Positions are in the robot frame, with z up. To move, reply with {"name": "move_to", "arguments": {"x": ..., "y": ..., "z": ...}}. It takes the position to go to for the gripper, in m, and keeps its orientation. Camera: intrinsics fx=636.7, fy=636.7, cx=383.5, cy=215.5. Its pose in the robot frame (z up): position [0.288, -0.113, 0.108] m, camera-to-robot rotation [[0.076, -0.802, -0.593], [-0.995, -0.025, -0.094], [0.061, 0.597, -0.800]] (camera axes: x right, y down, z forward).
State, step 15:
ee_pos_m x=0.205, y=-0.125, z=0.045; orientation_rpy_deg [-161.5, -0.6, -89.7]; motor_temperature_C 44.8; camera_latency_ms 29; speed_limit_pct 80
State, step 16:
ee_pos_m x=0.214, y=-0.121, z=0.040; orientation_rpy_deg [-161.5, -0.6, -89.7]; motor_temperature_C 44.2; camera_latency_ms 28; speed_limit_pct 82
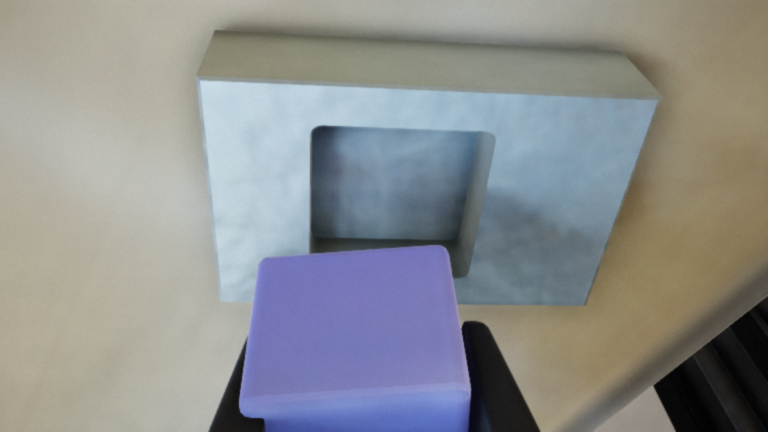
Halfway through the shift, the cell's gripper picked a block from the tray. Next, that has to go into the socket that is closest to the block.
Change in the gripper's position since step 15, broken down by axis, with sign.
x=0.009, y=0.004, z=-0.005

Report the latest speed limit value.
82%

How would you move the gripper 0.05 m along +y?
{"name": "move_to", "arguments": {"x": 0.214, "y": -0.071, "z": 0.040}}

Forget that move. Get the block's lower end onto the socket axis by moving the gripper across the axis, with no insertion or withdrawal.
{"name": "move_to", "arguments": {"x": 0.225, "y": -0.127, "z": 0.040}}
